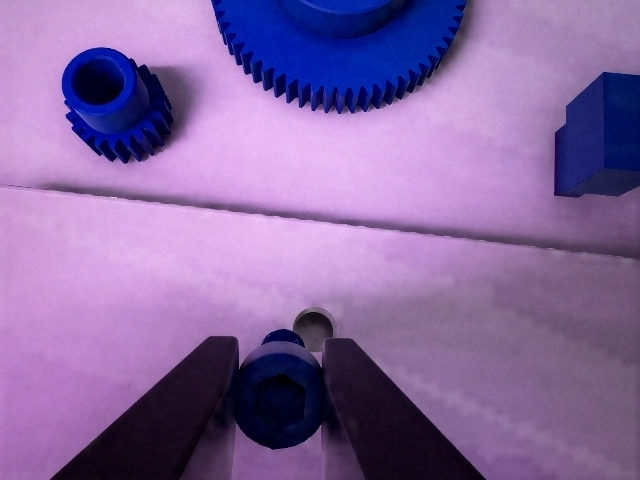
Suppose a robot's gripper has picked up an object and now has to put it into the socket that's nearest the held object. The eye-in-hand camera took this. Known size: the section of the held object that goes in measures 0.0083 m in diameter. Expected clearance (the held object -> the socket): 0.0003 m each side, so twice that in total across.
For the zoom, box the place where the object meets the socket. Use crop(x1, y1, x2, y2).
crop(170, 240, 370, 440)
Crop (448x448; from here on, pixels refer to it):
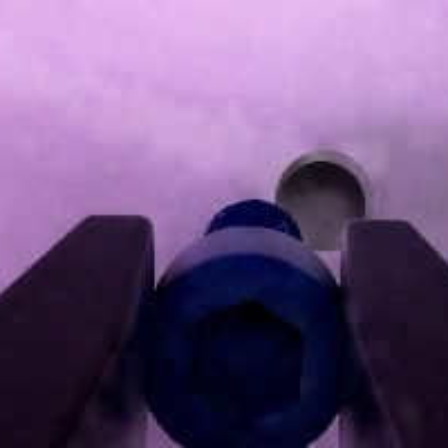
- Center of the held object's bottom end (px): (252, 248)
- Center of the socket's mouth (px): (325, 200)
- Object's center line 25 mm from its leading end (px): (243, 342)
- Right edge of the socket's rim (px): (374, 200)
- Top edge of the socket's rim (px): (325, 150)
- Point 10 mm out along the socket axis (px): (328, 195)
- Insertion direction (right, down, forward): [-0.04, 0.19, 0.98]
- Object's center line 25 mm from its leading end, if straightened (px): (240, 249)
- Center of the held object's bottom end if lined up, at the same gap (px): (329, 194)
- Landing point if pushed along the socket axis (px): (256, 248)

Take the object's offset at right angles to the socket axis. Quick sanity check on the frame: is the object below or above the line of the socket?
Below

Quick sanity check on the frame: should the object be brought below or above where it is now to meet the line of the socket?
Above

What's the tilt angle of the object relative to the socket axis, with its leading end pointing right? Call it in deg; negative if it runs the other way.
0

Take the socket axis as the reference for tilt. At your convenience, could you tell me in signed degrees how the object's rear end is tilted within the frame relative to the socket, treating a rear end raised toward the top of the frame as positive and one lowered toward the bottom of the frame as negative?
-13°
